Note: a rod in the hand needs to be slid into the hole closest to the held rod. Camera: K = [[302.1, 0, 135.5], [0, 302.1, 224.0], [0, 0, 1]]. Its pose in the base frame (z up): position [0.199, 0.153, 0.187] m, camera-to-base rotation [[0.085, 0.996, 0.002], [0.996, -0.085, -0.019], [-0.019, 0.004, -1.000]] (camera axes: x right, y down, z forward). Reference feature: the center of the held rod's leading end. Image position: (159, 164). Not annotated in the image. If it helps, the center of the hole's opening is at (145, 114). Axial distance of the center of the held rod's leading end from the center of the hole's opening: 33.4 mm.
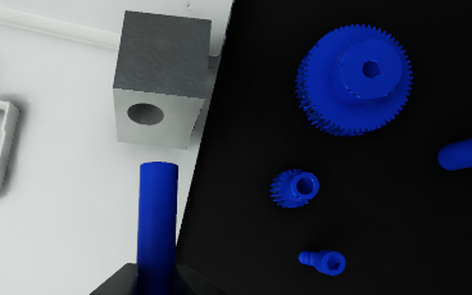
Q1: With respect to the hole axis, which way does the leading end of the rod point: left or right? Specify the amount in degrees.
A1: Left, 5°
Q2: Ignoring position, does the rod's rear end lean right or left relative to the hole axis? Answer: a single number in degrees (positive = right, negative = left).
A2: 5
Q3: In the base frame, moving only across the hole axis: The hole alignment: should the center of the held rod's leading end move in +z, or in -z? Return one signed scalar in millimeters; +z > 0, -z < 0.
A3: -21
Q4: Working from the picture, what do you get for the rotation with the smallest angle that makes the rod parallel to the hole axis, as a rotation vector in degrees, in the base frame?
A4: [-2, -13, -5]
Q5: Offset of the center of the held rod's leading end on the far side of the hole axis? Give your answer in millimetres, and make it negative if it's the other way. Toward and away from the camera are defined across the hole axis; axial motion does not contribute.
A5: -21
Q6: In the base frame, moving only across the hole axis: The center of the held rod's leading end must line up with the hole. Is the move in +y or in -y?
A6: -y
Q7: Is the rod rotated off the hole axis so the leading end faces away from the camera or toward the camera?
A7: Toward
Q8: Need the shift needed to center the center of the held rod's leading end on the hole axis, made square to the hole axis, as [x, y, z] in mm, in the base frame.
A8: [3.1, -9.0, -20.6]
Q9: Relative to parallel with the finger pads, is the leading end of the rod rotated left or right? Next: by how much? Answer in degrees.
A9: 0°
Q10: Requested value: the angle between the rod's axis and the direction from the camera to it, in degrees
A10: 78°
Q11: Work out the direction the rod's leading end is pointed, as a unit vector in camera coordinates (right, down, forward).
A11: [0.04, -1.00, 0.01]
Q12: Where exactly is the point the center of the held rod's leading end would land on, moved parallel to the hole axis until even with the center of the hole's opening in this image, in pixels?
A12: (168, 86)
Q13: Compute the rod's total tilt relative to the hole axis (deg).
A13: 13°
